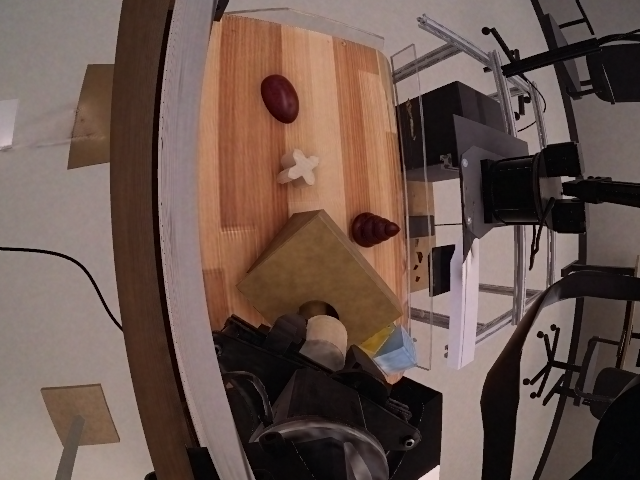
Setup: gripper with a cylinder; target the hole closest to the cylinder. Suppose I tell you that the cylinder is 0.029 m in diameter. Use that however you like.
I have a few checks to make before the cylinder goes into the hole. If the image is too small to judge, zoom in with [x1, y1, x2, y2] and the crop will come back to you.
[260, 270, 380, 390]
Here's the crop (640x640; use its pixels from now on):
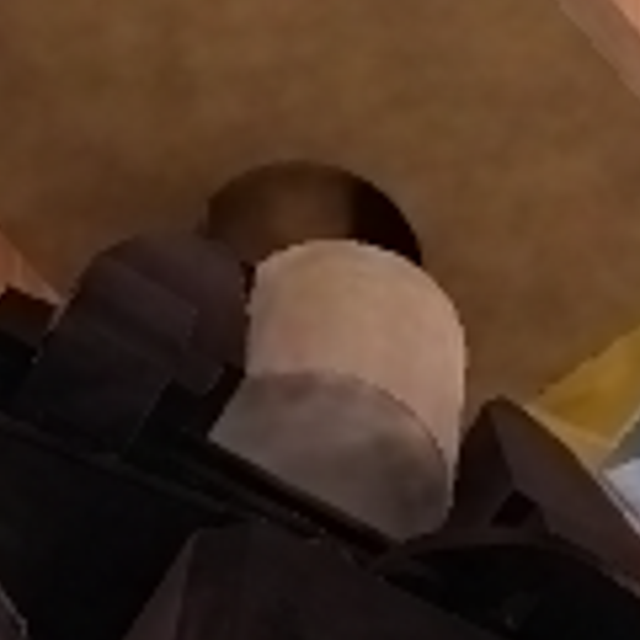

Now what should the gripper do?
Move the cylinder 6.9 mm left and 2.1 mm away from the camera. Then guide it straight in.
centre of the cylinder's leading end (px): (341, 346)
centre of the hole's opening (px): (304, 270)
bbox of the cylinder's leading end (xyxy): [219, 237, 465, 448]
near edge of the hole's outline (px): (330, 165)
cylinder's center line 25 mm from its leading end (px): (314, 463)
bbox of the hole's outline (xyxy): [187, 161, 422, 371]
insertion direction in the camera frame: [0.12, -0.20, 0.97]
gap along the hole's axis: 20.9 mm
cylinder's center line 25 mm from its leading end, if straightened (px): (315, 460)
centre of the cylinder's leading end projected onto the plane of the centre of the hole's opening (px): (359, 269)
